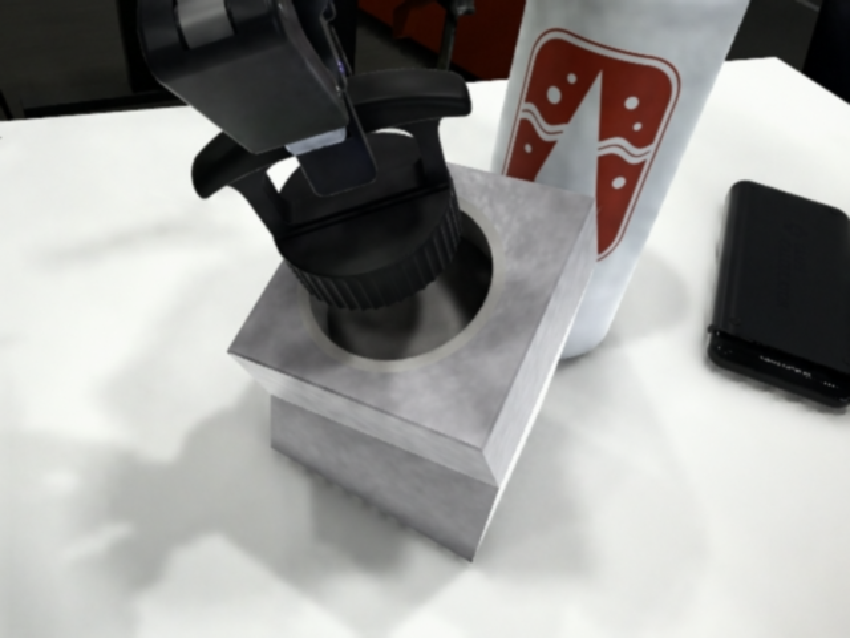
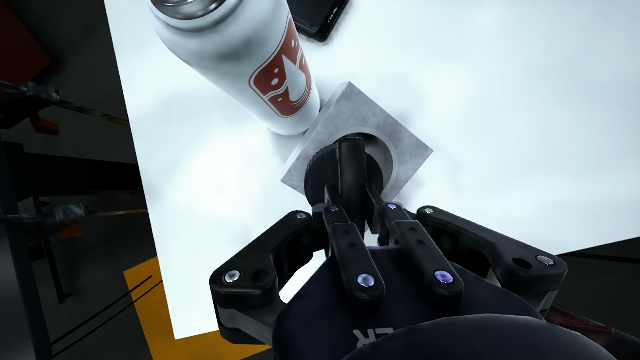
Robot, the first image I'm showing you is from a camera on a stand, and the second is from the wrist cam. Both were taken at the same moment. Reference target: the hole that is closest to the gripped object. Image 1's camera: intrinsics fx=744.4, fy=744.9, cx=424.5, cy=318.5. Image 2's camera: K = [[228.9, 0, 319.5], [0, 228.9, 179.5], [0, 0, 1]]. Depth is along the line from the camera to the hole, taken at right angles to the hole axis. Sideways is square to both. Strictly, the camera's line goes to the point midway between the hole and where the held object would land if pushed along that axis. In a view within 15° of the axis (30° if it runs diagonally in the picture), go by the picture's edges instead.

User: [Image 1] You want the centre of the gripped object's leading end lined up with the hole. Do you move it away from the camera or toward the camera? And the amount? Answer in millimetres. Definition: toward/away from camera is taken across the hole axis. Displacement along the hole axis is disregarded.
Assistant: 17.5 mm toward
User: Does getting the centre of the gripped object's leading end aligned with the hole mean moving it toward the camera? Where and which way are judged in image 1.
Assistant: Yes
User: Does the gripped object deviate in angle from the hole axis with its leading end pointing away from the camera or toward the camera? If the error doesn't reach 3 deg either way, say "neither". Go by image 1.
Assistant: Toward
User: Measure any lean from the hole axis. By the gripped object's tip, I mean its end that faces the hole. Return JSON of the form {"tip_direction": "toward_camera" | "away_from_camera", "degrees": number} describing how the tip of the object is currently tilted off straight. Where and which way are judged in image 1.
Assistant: {"tip_direction": "toward_camera", "degrees": 4}
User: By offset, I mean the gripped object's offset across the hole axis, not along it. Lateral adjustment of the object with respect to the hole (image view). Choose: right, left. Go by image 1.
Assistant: Right
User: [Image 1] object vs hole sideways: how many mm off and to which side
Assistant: 1.8 mm, left
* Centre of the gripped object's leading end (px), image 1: (376, 237)
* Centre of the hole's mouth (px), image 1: (398, 274)
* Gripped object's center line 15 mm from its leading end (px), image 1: (364, 212)
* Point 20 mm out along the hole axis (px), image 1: (385, 245)
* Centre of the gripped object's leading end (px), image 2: (340, 177)
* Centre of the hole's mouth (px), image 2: (357, 170)
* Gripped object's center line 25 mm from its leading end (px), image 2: (344, 187)
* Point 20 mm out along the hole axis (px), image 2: (363, 176)
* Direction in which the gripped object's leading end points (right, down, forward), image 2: [-0.05, -0.35, 0.94]
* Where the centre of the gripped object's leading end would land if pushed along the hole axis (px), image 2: (339, 176)
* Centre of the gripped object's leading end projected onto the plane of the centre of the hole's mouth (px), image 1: (378, 243)
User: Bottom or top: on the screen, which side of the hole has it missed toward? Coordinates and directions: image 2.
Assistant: bottom
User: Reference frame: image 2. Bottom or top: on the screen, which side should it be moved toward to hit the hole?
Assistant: top
